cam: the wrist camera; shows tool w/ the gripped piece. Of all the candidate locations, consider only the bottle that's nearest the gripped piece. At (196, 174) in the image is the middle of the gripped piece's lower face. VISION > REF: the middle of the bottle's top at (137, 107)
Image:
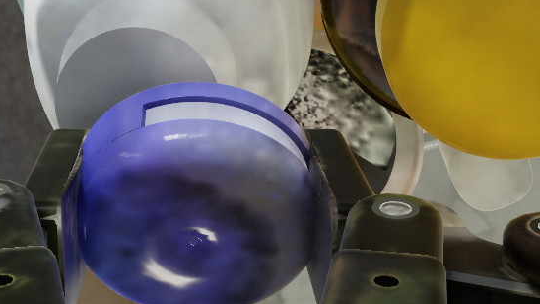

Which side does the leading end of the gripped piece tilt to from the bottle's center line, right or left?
left
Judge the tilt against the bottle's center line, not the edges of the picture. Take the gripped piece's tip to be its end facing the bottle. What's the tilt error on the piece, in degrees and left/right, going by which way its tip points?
8° left
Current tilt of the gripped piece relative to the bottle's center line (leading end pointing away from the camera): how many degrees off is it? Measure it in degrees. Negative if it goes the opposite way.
-15
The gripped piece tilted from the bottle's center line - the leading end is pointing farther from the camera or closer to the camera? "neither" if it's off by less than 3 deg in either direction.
closer
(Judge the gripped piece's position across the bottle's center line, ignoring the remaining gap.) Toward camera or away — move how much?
4 mm toward the camera.
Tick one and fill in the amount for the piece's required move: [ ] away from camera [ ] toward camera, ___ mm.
Toward camera, 4 mm
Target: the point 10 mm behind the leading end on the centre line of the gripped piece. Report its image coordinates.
(195, 217)
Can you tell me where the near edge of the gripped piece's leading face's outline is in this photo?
(229, 83)
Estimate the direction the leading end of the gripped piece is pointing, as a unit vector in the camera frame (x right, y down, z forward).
[0.01, -0.58, 0.81]
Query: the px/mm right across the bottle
5.6
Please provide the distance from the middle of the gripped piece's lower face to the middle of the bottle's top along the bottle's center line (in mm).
12
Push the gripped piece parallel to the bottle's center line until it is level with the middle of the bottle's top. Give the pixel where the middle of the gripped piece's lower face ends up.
(202, 145)
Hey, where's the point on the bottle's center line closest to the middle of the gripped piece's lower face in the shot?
(127, 134)
